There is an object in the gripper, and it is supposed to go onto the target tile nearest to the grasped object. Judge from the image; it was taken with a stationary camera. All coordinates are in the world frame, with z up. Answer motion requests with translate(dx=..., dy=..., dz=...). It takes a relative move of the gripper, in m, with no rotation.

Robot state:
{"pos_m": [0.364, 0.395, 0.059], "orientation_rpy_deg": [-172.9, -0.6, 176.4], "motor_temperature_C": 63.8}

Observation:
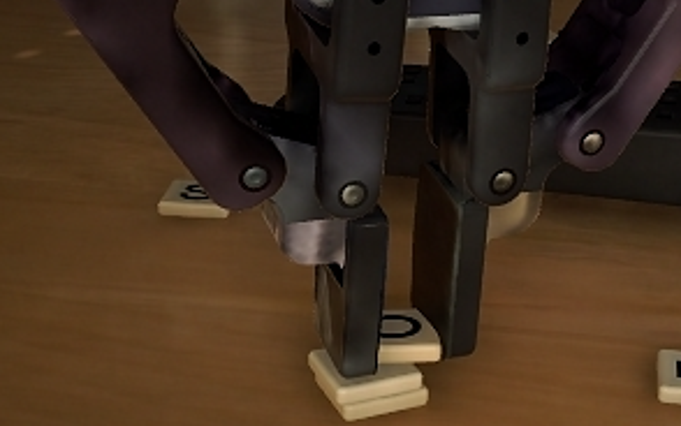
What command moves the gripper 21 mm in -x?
translate(dx=-0.021, dy=0.000, dz=0.000)

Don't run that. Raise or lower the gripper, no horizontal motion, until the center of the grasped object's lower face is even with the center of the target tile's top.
translate(dx=0.000, dy=0.000, dz=-0.002)
